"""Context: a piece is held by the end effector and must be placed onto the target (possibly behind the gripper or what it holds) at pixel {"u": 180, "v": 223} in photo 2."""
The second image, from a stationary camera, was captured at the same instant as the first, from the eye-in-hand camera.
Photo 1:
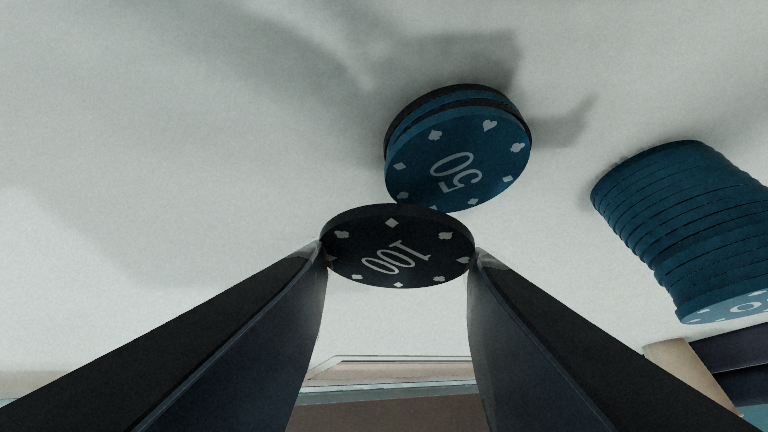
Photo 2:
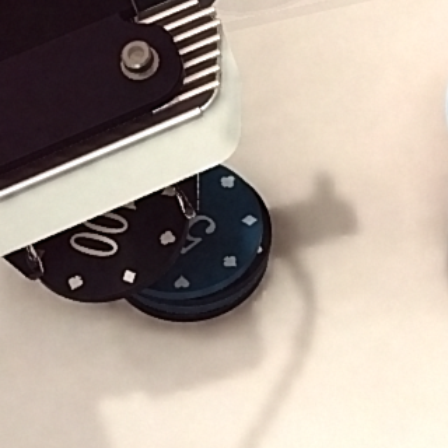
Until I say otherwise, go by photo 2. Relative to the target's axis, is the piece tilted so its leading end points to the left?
no

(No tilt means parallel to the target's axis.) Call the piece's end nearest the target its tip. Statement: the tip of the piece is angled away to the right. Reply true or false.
true

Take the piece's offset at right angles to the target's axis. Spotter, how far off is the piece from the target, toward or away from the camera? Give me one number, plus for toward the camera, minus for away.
+10 mm

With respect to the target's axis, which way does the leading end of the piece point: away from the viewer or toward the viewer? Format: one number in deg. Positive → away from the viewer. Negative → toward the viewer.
2

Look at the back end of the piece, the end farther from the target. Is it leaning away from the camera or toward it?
Toward it
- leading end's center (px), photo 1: (396, 248)
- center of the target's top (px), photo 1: (456, 172)
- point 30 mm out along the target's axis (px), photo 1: (489, 276)
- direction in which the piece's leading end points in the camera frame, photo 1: [0.06, -0.83, 0.56]
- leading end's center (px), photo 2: (106, 228)
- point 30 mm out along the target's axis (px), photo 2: (172, 150)
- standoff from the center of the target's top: 17 mm
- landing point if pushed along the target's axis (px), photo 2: (113, 269)
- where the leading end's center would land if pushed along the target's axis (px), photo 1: (387, 194)

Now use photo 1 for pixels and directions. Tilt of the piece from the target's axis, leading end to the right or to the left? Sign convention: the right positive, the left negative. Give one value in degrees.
10

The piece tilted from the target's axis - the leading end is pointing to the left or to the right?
right
